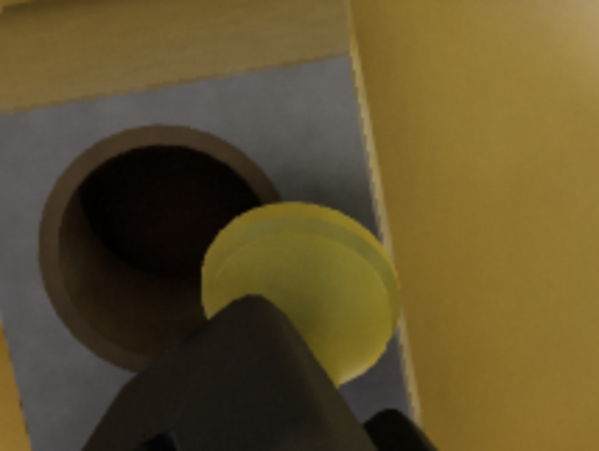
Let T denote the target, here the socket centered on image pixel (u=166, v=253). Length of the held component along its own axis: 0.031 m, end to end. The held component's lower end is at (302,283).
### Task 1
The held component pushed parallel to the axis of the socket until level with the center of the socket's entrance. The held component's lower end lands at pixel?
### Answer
(301,249)
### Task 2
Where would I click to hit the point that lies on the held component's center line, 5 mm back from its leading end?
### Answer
(296,324)
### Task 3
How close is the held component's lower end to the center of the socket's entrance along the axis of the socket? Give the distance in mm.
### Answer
7.6 mm
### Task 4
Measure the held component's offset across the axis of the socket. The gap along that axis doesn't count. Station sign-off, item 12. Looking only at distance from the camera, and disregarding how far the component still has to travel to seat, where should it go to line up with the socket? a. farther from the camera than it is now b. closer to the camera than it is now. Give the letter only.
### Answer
a
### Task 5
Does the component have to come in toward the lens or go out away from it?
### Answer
out
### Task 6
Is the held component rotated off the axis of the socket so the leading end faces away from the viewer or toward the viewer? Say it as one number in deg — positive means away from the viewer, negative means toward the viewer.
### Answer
-20
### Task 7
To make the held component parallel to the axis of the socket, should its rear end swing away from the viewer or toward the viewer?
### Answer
toward
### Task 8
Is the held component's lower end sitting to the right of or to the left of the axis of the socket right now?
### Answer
right
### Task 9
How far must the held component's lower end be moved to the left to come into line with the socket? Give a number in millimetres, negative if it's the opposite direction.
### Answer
11.0
